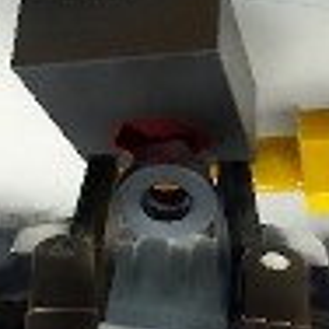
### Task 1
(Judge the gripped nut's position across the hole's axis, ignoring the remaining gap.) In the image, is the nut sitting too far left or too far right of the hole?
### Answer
Right
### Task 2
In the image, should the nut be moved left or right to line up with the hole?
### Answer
Left
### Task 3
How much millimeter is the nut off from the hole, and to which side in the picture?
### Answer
2.0 mm to the right
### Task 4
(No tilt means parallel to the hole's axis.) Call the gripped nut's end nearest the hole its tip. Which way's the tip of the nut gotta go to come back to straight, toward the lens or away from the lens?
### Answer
Toward
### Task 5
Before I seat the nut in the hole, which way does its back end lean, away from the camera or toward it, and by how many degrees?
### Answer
Toward the camera, by 27 degrees.
